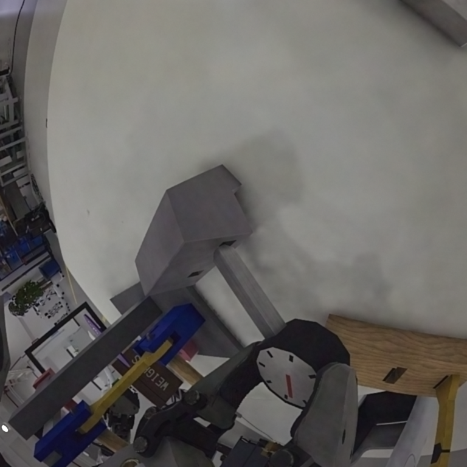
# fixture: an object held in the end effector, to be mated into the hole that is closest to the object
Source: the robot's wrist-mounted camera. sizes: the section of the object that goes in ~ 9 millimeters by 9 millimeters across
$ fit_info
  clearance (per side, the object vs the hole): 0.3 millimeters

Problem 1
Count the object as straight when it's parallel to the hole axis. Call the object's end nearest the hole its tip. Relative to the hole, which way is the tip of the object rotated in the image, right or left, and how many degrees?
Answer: Left, 10 degrees
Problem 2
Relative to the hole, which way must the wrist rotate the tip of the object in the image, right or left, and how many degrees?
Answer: Right, 10 degrees
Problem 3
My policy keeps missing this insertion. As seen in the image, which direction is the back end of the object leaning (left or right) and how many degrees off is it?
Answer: Right, 10 degrees
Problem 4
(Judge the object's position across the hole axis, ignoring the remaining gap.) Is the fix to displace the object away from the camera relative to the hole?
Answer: Yes
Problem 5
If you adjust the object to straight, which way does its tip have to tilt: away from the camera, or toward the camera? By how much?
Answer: Away from the camera, 2 degrees
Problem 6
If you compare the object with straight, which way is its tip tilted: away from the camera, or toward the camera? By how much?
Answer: Toward the camera, 2 degrees
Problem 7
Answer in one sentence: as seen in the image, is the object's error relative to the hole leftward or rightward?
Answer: Its error is leftward.
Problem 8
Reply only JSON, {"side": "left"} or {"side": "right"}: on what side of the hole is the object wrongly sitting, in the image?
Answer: {"side": "left"}
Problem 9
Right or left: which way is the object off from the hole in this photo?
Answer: It's off to the left.
